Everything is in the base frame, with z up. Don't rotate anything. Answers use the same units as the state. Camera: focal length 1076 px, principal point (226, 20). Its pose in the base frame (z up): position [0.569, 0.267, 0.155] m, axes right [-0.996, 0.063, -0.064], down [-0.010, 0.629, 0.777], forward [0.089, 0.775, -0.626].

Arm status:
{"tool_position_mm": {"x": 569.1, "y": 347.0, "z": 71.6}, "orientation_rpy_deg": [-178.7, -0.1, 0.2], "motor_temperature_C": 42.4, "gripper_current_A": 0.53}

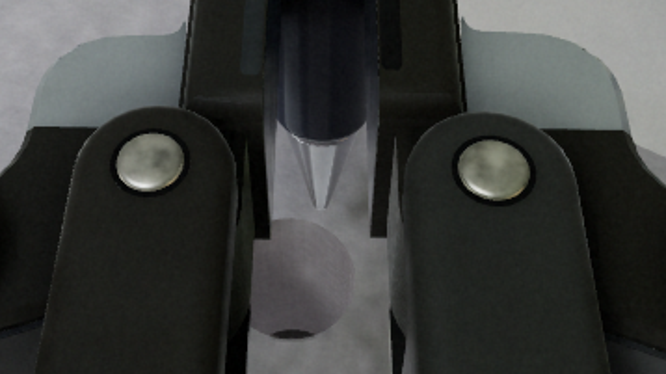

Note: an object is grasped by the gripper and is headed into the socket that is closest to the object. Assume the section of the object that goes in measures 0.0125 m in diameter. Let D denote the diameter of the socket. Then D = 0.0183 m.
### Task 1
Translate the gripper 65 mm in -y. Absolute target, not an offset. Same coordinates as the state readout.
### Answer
{"x": 569.1, "y": 282.0, "z": 71.6}
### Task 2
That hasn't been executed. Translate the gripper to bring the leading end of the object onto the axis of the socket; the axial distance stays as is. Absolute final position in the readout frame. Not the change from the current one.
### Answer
{"x": 573.3, "y": 347.0, "z": 78.3}
